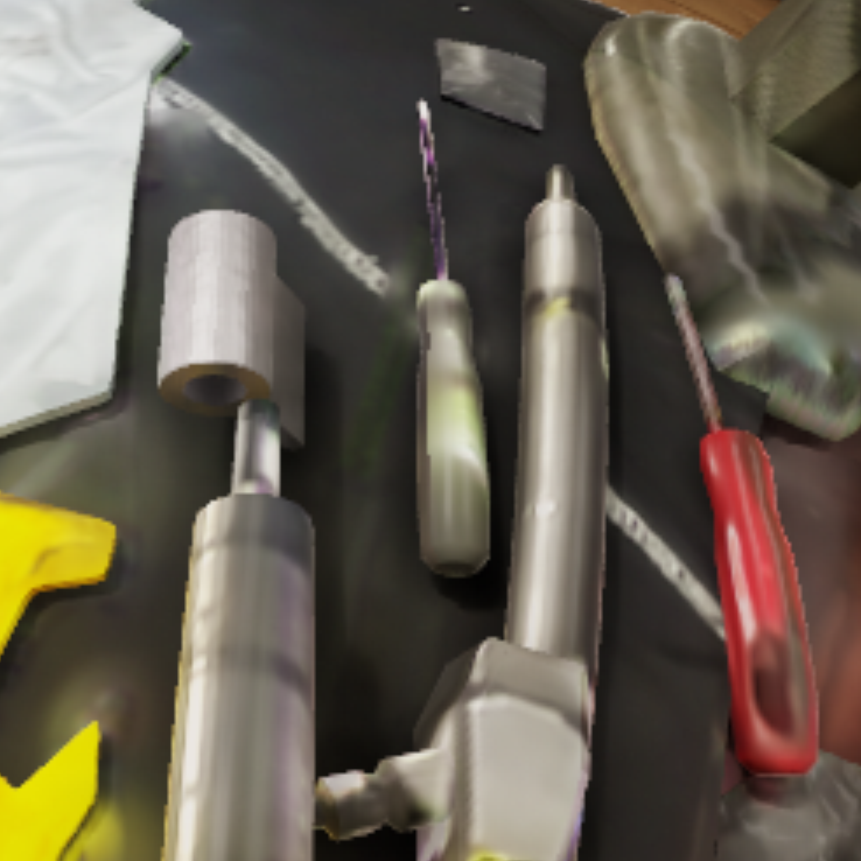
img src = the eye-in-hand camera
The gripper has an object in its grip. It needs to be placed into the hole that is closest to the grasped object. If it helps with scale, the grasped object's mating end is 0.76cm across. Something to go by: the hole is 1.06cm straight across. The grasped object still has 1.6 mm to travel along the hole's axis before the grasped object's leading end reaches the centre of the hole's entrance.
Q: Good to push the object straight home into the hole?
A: No. Tilt the object's tail end 15° away from the camera, pivoting on its leading end. Move the object 8 mm left and 4 mm towards the camera. Then push it straight in.
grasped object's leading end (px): (259, 409)
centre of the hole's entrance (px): (214, 390)
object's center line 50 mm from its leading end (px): (249, 638)
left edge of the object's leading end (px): (238, 408)
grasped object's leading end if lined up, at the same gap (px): (214, 397)
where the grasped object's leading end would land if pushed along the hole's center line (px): (259, 402)
